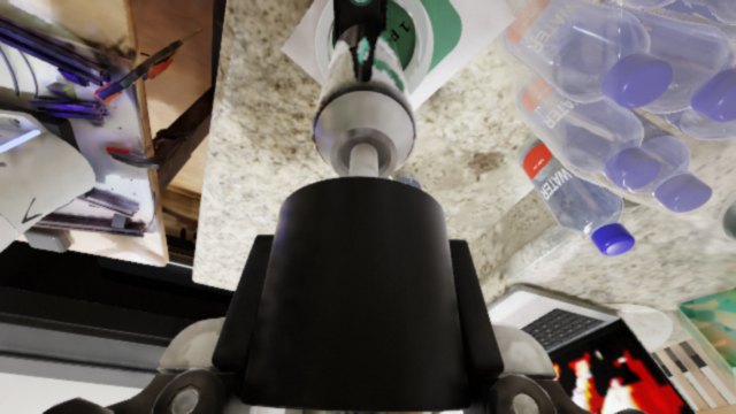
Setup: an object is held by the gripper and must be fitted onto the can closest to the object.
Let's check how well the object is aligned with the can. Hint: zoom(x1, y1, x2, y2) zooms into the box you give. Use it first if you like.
zoom(220, 94, 540, 414)
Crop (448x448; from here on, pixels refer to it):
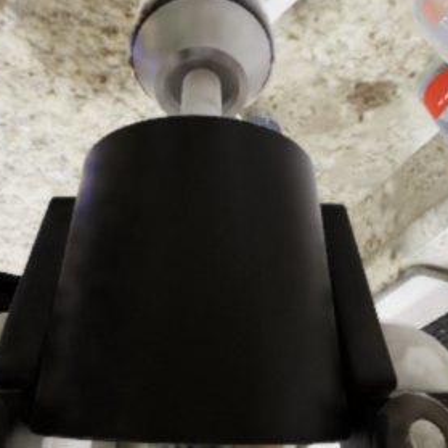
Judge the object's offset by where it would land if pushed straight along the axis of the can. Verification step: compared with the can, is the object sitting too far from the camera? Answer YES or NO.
NO
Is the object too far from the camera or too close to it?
Too close to the camera, by 4.5 mm.
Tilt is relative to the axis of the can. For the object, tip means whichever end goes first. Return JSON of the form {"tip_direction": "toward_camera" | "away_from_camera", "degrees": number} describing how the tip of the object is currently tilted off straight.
{"tip_direction": "toward_camera", "degrees": 16}
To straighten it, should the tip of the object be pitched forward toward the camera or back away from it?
The tip should be pitched back away from the camera.
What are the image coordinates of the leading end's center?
[199, 183]
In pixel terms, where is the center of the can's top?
[201, 116]
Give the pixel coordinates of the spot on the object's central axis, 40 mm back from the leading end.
[192, 384]
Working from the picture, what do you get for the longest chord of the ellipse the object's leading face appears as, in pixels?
231 px
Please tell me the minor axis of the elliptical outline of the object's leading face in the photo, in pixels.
113 px
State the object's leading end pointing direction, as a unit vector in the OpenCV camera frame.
[0.02, -0.85, 0.53]
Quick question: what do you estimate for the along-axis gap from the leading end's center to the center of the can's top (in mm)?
31.1 mm
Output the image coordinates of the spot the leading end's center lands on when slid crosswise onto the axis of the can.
[200, 196]
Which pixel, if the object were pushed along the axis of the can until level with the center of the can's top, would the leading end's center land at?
[200, 104]
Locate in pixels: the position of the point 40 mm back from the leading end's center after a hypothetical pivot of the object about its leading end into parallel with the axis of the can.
[196, 369]
